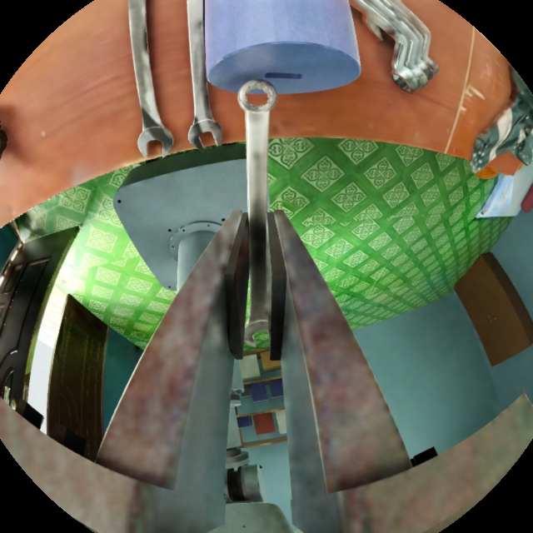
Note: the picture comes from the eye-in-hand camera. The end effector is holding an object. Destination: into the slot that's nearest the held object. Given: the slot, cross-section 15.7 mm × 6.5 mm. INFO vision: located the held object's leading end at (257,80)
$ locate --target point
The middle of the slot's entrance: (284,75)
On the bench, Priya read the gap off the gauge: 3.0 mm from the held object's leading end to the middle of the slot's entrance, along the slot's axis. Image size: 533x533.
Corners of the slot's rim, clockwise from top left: (266,72), (305,74), (300,79), (263,77)
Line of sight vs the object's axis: 69°
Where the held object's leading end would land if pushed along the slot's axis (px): (257,73)
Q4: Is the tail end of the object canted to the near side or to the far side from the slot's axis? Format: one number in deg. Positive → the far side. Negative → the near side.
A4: -1
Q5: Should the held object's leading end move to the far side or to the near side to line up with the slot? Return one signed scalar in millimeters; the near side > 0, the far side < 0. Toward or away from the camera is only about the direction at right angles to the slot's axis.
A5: -4.2
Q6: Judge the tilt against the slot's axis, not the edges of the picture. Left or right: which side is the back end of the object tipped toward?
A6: Left
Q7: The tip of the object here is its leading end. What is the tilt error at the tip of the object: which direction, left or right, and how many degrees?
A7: Right, 4°
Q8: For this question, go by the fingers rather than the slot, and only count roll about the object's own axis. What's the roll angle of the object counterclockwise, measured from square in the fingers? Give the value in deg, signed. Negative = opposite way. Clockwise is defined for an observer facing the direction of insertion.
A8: -7
